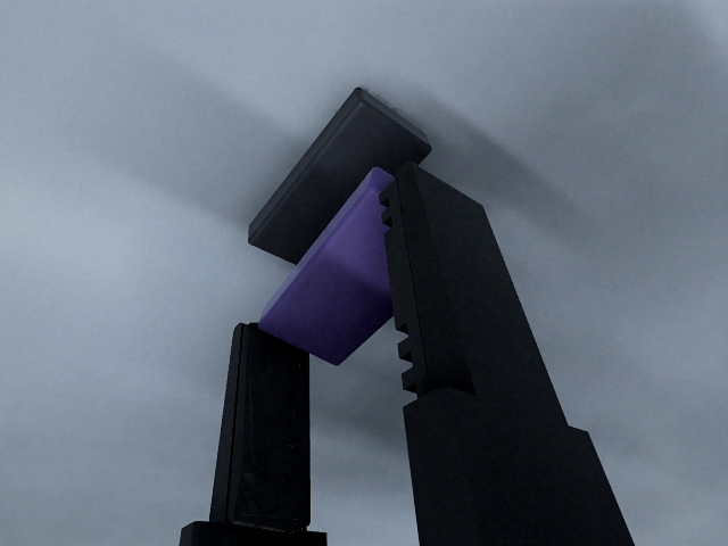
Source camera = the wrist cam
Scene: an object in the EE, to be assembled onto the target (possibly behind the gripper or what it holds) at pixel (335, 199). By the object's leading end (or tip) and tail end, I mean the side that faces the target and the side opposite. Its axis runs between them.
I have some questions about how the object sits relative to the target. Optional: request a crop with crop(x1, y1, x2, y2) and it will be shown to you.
crop(110, 0, 540, 430)
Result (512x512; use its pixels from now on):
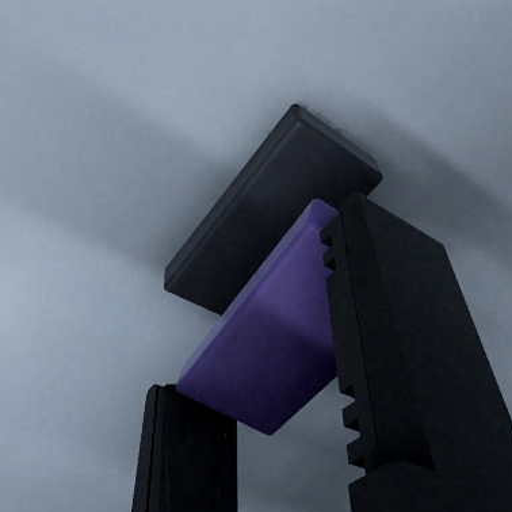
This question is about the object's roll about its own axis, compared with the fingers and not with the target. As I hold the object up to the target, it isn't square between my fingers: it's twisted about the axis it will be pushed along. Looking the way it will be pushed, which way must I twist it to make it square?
Clockwise
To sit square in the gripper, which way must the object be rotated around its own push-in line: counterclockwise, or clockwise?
It must be rotated clockwise, by 6 degrees.
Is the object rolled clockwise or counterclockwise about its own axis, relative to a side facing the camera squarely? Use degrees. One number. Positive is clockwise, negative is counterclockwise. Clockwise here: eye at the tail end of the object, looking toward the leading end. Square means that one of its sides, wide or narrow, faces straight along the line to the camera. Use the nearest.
24
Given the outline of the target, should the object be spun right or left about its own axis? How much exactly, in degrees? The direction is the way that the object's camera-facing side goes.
6° right
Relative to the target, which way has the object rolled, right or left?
Left
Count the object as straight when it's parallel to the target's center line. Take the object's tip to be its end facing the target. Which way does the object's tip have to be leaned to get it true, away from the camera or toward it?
Toward
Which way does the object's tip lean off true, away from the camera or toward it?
Away
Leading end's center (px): (292, 319)
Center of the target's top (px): (268, 238)
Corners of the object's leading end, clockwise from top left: (315, 193), (428, 265), (276, 409), (182, 363)
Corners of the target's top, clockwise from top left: (298, 116), (388, 178), (245, 329), (160, 291)
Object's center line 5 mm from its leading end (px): (288, 341)
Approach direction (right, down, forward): [-0.12, -0.70, 0.70]
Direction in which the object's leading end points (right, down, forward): [0.12, -0.68, 0.72]
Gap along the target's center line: 21.0 mm
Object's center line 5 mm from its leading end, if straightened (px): (296, 341)
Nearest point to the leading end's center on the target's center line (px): (279, 316)
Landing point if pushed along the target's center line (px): (280, 240)
